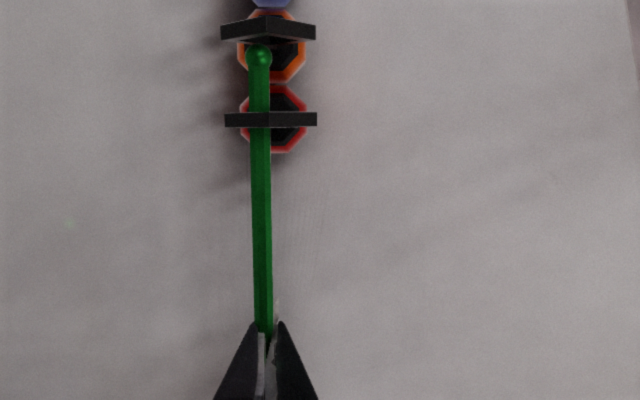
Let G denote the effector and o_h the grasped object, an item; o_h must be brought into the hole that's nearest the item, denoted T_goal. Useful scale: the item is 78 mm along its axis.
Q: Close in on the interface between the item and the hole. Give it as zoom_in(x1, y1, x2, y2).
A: zoom_in(170, 30, 370, 230)
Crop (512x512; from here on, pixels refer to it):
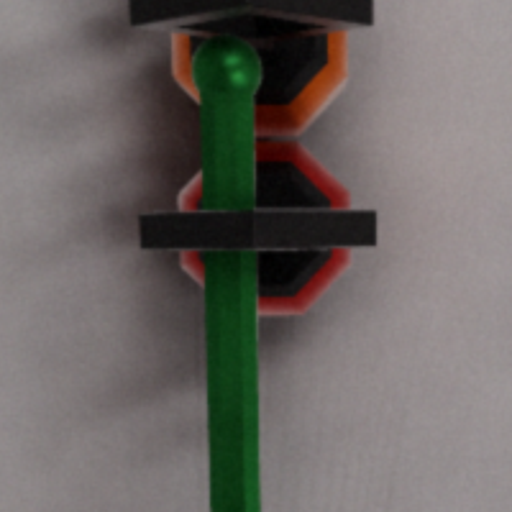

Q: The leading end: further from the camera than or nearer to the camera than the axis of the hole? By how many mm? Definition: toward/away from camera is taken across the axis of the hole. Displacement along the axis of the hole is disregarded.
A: Nearer, 2.9 mm

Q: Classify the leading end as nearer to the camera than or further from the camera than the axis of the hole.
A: Nearer
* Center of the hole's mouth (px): (252, 26)
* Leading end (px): (225, 34)
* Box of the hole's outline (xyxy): [175, 12, 328, 37]
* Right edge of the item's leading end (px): (257, 35)
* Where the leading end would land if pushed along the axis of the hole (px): (225, 19)
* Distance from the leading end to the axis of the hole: 3.6 mm
